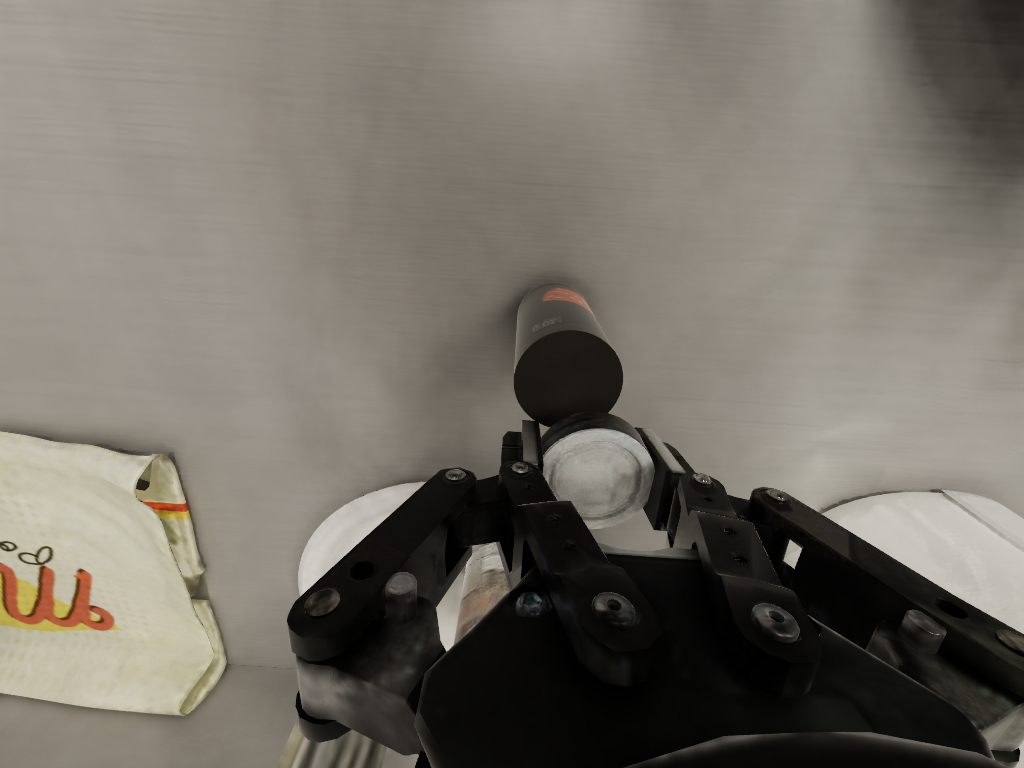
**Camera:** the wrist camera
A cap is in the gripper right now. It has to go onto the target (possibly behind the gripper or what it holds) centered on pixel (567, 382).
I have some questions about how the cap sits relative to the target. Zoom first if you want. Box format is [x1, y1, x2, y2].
[430, 240, 790, 600]
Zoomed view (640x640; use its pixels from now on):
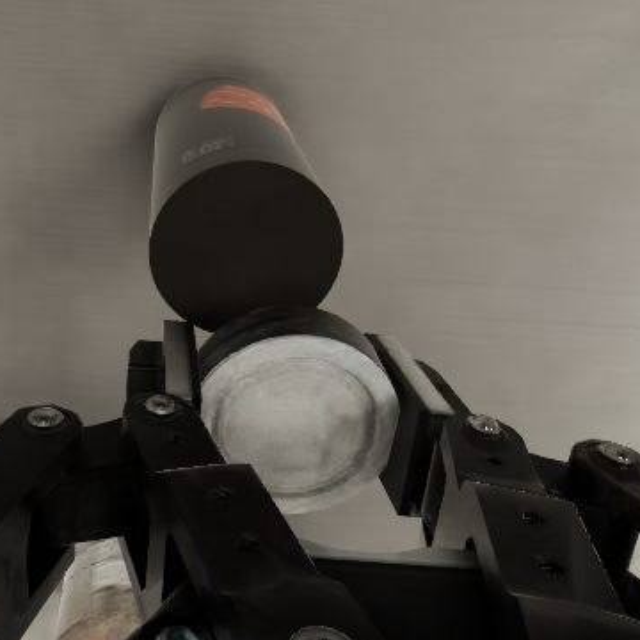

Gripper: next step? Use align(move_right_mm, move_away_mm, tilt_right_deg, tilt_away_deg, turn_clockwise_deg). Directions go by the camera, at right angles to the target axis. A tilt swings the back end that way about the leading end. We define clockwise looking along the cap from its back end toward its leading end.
align(-1.1, -26.5, -1, 1, 0)
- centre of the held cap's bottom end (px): (283, 392)
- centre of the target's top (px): (245, 253)
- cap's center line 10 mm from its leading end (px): (291, 422)
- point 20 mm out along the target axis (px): (255, 298)
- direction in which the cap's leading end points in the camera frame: [0.02, -0.39, 0.92]
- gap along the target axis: 13.0 mm
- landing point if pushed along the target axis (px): (275, 358)
